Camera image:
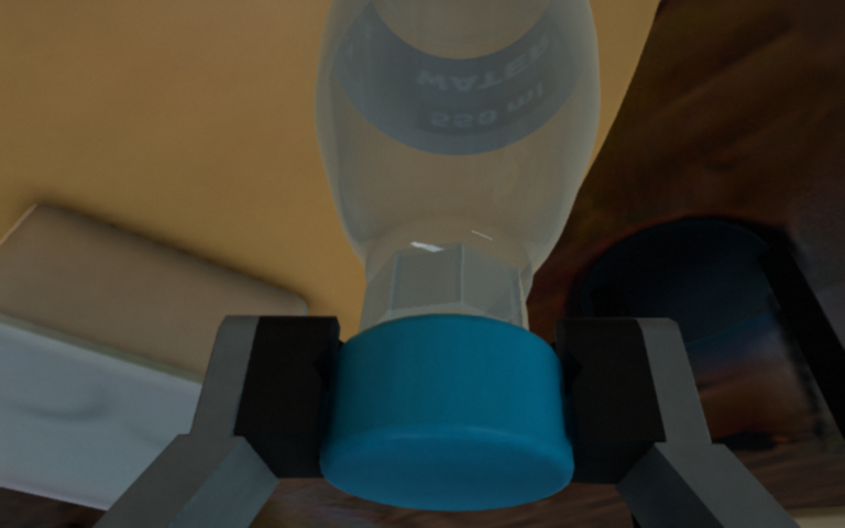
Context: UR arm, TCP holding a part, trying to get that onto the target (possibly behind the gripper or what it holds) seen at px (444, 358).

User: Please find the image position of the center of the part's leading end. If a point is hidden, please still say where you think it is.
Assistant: (446, 369)

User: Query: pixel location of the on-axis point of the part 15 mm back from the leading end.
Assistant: (445, 481)

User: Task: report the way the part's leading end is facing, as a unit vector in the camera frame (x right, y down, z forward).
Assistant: [0.03, -0.80, 0.60]

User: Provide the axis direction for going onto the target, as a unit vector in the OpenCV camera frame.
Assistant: [0.06, -0.72, 0.69]

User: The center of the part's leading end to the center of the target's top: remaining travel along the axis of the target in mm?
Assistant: 3.4 mm

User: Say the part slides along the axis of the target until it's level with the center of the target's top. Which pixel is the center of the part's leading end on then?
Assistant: (447, 349)

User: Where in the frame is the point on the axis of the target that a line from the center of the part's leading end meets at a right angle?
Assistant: (443, 378)

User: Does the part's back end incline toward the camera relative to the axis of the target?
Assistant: no

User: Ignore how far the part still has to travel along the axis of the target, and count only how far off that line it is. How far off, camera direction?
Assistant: 2.2 mm too close to the camera.

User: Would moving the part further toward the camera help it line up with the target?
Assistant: No

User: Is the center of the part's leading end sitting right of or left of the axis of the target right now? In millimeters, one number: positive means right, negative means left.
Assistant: 0.3

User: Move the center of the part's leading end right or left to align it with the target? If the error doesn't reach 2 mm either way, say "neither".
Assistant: neither

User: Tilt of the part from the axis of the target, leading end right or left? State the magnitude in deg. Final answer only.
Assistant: left, 1°
